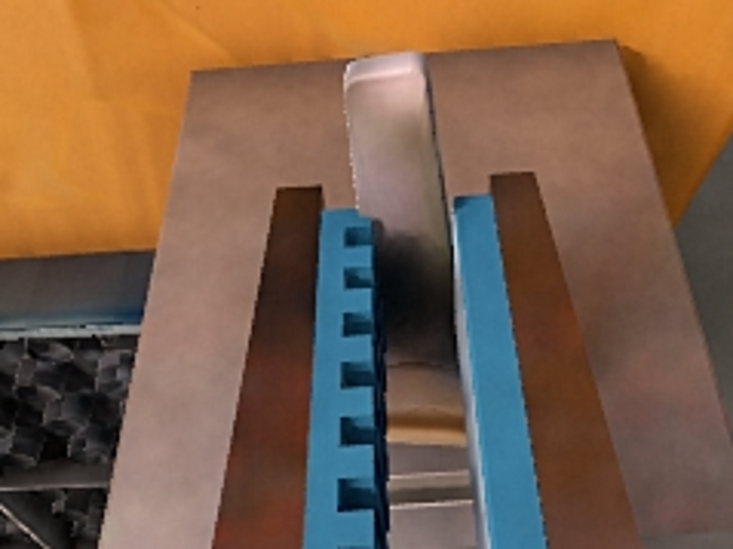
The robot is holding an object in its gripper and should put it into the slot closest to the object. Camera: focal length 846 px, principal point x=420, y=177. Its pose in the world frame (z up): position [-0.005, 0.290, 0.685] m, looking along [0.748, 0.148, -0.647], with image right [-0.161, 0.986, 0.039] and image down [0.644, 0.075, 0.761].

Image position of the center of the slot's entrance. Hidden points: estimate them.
x=434, y=489

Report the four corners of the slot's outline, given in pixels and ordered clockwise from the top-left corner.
x=333, y=482, x=534, y=469, x=537, y=496, x=333, y=509

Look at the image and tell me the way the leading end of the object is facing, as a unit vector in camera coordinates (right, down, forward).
[0.05, 0.63, 0.77]

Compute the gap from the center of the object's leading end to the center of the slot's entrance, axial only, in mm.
2 mm

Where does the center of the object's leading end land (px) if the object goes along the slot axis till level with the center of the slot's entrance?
x=432, y=444

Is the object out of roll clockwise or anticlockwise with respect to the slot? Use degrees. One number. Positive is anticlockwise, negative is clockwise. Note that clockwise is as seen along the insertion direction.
-6

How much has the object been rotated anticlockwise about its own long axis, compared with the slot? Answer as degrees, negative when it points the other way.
-6

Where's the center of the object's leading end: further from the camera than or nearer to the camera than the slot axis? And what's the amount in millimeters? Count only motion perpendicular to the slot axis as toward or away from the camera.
further, 5 mm

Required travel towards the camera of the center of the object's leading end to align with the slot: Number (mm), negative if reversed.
5

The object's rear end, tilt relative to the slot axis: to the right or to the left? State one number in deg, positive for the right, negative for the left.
1

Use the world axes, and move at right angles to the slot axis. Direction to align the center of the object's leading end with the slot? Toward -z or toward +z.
+z

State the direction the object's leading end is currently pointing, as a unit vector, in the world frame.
[0.98, 0.21, -0.02]

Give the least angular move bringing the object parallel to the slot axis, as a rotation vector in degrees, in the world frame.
[0, -1, 1]

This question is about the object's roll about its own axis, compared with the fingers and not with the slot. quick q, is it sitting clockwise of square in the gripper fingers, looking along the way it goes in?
yes

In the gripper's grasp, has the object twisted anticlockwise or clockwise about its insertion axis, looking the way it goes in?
Clockwise

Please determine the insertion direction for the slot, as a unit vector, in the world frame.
[0.97, 0.22, 0.00]

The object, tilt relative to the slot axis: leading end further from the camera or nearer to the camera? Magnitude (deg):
further, 1°

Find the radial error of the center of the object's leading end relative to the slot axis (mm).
5 mm

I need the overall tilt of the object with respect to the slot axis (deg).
1°
